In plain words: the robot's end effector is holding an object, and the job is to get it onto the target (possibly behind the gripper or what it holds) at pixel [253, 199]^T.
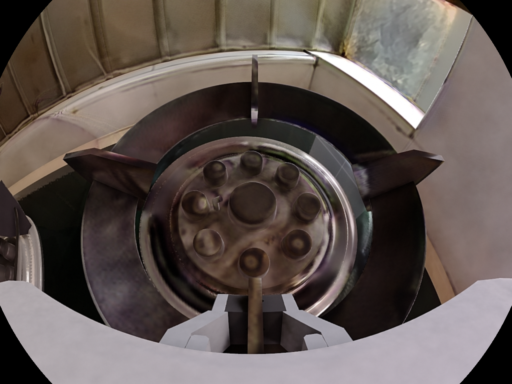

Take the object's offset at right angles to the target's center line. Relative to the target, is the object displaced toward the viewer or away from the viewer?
Toward the viewer
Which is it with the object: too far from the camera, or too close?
Too close to the camera, 15.8 mm.
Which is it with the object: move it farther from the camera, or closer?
Move it farther from the camera, 15.8 mm.
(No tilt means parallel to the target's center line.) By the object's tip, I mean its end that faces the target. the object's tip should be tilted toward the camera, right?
yes
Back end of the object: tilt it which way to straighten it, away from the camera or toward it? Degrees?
Away from the camera, 1.9°
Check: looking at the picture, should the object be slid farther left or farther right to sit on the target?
Farther left
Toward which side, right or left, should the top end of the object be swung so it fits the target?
right
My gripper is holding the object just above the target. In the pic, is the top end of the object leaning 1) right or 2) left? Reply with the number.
2
